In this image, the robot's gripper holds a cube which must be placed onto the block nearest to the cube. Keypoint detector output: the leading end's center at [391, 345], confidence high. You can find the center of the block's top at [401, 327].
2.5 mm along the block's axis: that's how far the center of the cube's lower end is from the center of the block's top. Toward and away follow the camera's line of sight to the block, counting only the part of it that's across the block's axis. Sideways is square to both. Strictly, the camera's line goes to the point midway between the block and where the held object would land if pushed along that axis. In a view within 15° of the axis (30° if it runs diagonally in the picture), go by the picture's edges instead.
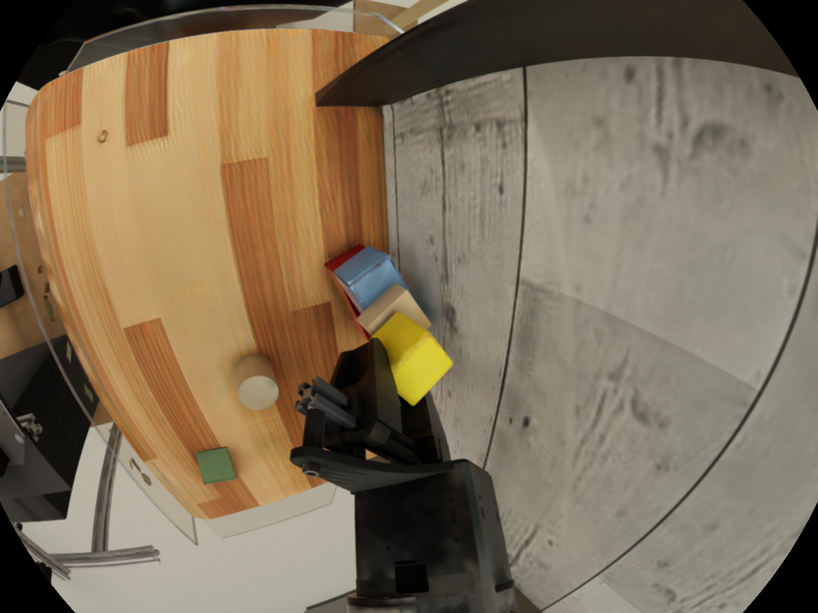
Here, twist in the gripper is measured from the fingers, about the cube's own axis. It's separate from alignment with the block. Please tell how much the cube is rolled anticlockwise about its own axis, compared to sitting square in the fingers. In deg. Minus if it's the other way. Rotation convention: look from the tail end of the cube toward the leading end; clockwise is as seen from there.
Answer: -1

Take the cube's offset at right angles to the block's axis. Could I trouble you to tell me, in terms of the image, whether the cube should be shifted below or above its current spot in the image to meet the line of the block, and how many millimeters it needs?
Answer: Above, 10.9 mm

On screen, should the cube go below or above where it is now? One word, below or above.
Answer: above

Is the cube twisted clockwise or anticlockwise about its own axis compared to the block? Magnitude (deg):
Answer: Anticlockwise, 1°

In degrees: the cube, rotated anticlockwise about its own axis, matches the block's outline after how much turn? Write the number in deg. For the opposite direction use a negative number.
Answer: -1

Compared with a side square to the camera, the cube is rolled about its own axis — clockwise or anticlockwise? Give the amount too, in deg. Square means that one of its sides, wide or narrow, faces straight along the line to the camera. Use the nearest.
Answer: Clockwise, 4°
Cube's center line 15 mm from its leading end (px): [405, 358]
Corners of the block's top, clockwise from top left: [365, 329], [407, 289], [432, 324], [395, 361]
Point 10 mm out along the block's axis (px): [410, 335]
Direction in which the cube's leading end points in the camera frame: [-0.53, -0.33, 0.78]
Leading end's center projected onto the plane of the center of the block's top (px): [388, 343]
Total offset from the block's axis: 10.9 mm
